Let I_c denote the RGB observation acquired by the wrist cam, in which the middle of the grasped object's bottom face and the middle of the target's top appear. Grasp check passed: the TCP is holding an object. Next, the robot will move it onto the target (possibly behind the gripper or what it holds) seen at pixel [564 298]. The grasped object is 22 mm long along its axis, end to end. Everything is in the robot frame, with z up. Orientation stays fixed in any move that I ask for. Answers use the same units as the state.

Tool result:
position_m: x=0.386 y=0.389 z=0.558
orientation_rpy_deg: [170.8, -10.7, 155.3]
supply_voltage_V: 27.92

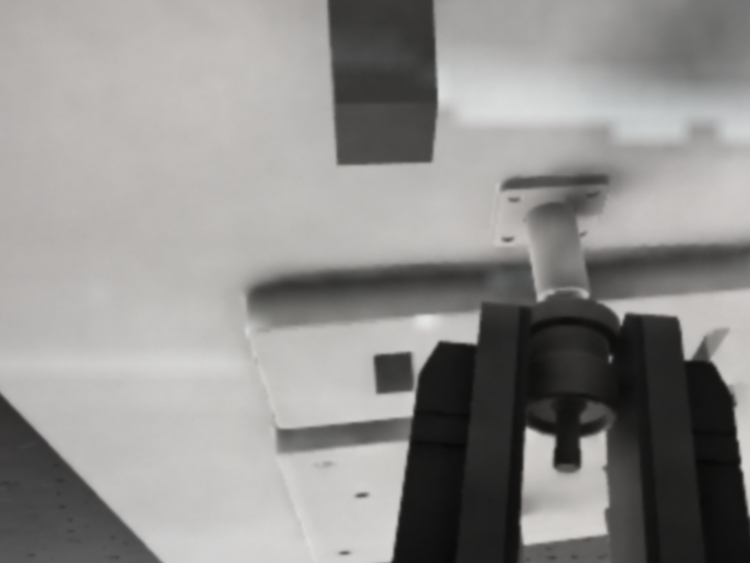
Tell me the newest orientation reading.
[170.8, -10.7, 155.3]

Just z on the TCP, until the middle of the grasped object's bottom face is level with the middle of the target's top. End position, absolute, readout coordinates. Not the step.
x=0.386 y=0.389 z=0.551
